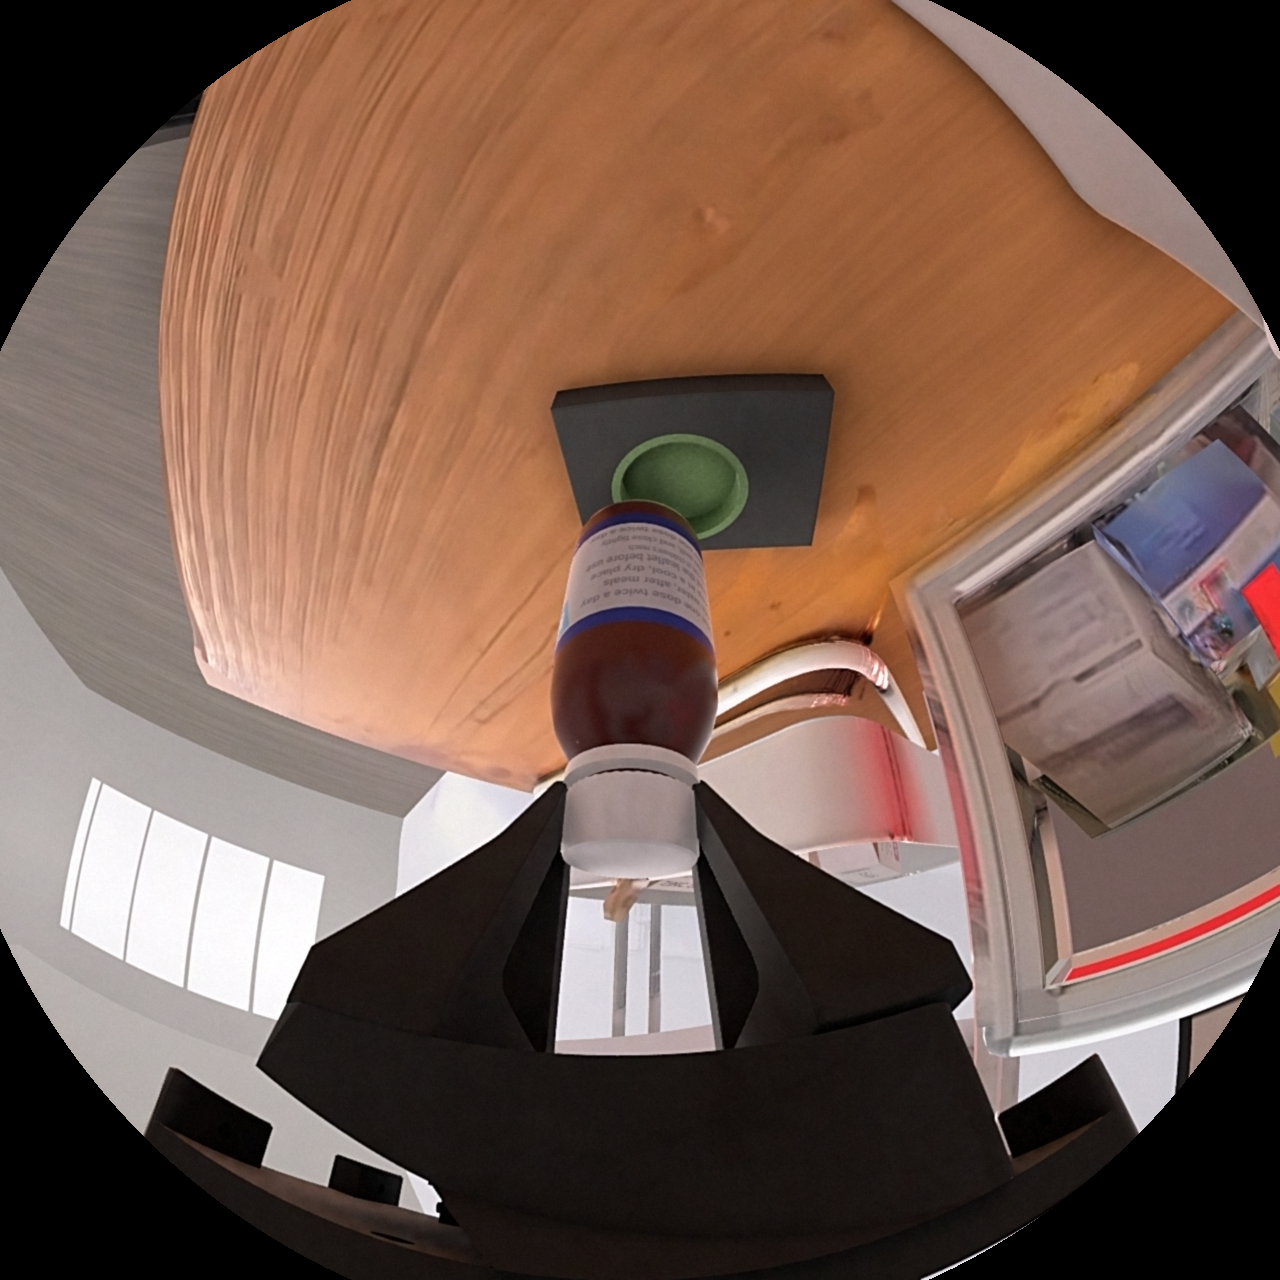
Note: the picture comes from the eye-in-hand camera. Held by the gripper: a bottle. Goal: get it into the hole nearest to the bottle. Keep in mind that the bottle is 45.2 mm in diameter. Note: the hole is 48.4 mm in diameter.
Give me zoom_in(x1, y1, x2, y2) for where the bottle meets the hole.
zoom_in(270, 310, 950, 990)
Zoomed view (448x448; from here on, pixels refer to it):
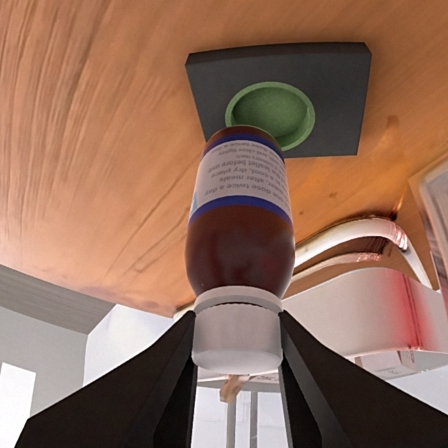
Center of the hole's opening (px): [270, 120]
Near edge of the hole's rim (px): [271, 86]
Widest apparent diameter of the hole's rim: 79 px
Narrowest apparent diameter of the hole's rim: 62 px
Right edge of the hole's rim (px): [309, 120]
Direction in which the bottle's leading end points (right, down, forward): [0.01, -0.72, 0.69]
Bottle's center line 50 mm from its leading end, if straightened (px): [239, 233]

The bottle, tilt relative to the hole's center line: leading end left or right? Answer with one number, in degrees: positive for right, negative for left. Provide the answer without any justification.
-0.9

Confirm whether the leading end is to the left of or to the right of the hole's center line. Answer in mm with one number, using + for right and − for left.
-16.3

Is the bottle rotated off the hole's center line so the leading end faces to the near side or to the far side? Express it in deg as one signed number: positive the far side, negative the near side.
8.2

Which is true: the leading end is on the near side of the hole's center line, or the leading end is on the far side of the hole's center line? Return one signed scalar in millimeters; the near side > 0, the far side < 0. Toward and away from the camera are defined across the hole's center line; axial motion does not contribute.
-2.9

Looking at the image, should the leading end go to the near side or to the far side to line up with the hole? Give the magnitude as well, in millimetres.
Near side, 2.9 mm
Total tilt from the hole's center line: 8.3°
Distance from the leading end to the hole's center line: 16.5 mm
